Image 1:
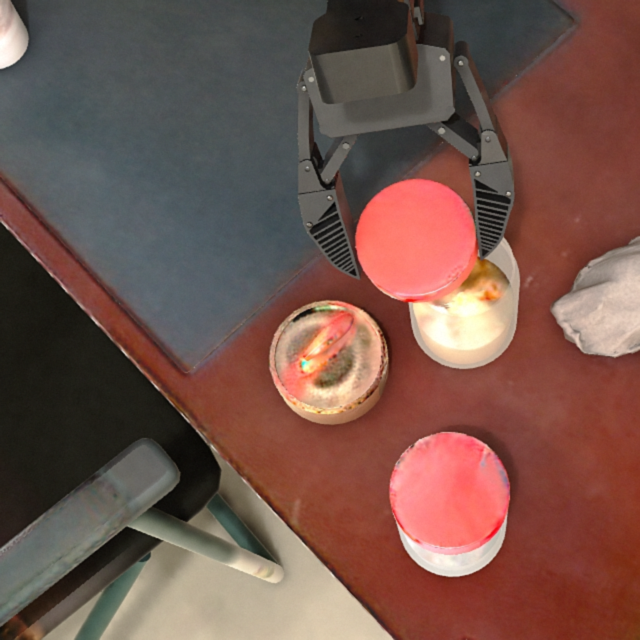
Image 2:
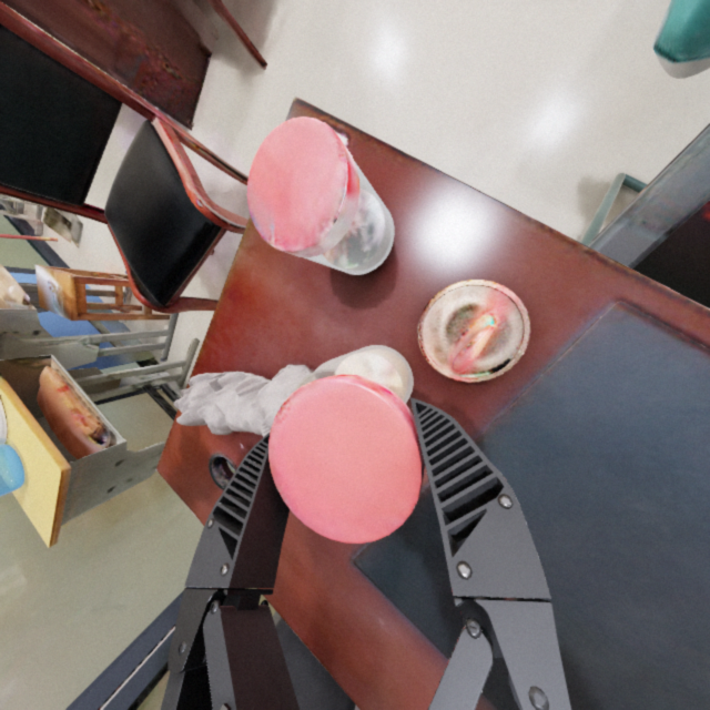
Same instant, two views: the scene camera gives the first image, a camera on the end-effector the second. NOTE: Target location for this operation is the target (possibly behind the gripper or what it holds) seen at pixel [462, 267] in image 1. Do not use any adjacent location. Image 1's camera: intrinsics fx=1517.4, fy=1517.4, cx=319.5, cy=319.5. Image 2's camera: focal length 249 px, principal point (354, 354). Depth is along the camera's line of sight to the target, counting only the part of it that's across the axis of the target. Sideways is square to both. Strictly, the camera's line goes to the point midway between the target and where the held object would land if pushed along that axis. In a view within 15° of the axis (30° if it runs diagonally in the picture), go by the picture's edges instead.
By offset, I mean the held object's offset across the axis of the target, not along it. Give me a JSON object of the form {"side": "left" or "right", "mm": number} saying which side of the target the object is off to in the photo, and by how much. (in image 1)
{"side": "left", "mm": 25}
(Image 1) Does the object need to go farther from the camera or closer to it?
Closer to the camera, by 5 mm.
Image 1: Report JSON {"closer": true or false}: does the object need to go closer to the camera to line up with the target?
{"closer": true}
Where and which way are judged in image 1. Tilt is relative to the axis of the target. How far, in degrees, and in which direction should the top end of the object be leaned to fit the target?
6° to the right
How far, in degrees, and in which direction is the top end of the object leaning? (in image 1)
6° to the left
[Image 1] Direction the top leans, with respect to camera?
Toward the camera.
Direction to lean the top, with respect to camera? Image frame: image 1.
Away from the camera.
